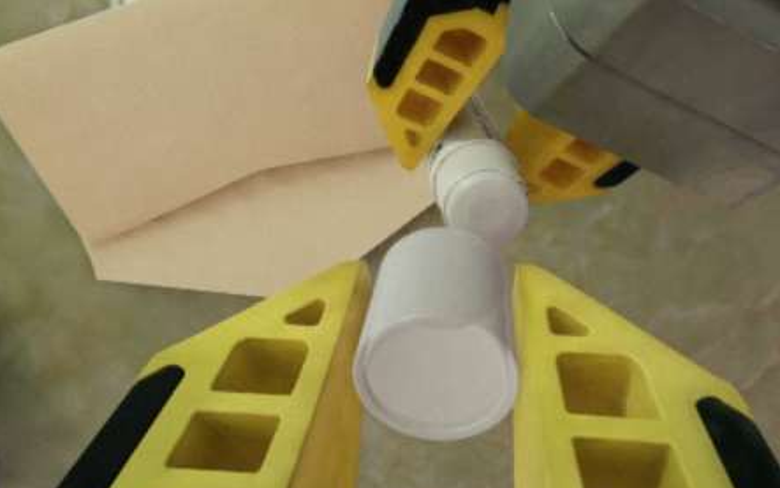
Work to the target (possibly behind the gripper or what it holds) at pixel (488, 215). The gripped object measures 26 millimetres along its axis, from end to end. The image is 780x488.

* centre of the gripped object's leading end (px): (442, 282)
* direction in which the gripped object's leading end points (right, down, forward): [0.09, -0.42, 0.90]
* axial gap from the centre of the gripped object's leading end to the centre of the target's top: 27.9 mm
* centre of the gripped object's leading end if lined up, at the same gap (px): (511, 282)
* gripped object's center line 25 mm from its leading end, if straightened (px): (456, 377)
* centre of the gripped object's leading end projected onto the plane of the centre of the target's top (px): (432, 214)
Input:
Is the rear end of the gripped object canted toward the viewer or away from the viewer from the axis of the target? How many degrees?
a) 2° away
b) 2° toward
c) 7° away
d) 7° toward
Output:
b
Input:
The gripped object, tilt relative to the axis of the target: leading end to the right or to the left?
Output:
right
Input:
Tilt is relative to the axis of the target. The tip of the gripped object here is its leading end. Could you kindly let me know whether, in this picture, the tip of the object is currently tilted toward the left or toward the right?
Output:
The tip is tilted toward the right.
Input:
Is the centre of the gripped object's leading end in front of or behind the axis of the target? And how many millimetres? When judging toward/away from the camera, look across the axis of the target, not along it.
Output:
in front, 3.9 mm
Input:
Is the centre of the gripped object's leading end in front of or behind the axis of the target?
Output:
in front
